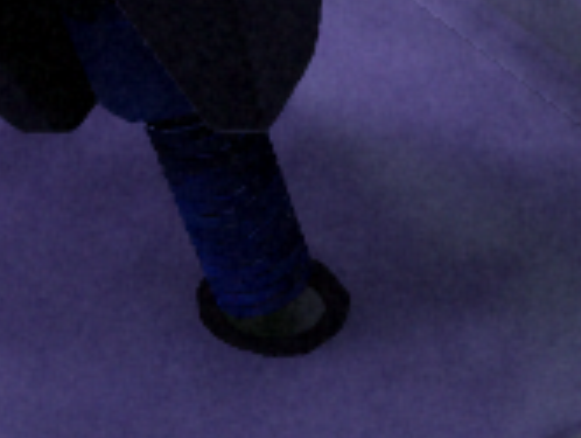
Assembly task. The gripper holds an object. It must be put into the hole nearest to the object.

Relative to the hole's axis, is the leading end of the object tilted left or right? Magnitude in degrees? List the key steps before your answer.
Leading end at [263, 282]
10 mm back along its center line: [226, 182]
If it were straight, that would be at [267, 181]
The difference has a component of 40.4 px left
At about 13.39 px/mm, that's 40.4 / 13.39 = 3.0 mm
Its top leans asin(3.0 / 10) = 17° that way, so its leading end points right
Answer: Right, 17°
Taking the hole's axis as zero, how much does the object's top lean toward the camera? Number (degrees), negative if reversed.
-1
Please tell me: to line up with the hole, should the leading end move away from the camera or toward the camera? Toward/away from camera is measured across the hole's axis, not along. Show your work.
Leading end at [263, 282], hole at [272, 301]
Gap along the axis ≈ 4.3 mm
Pushed straight in, it lands at [262, 322]
Its miss has a component of 21.6 px toward the camera
Scale that way ≈ 8.24 px/mm
Offset = 21.6 / 8.24 = 2.6 mm
Answer: Away
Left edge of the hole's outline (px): [218, 299]
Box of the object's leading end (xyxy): [213, 248, 314, 317]
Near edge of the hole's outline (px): [271, 338]
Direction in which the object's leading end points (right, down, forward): [0.30, 0.73, 0.61]
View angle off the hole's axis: 48°
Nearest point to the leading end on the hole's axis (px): [273, 261]
